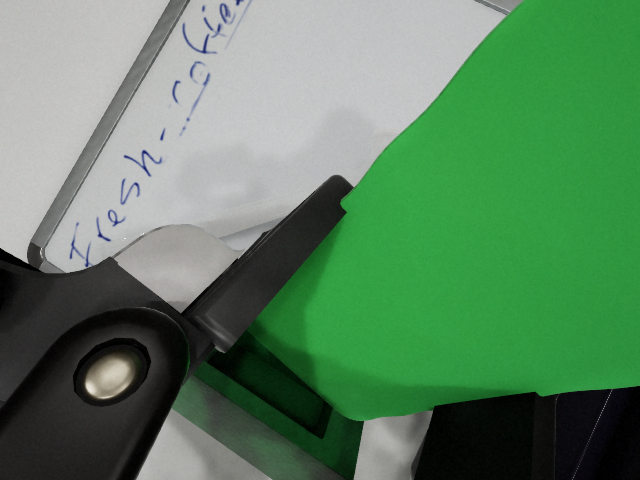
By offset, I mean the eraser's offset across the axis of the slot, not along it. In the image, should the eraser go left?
Yes
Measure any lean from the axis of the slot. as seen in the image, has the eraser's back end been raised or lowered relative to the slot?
it's been lowered.
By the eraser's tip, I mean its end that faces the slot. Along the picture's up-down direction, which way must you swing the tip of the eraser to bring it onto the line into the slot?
Downward
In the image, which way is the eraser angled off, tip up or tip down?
Tip up
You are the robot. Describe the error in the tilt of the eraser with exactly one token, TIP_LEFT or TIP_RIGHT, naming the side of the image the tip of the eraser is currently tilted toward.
TIP_LEFT
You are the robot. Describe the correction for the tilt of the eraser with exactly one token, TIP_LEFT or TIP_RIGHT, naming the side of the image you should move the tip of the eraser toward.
TIP_RIGHT
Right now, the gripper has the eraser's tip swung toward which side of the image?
Left
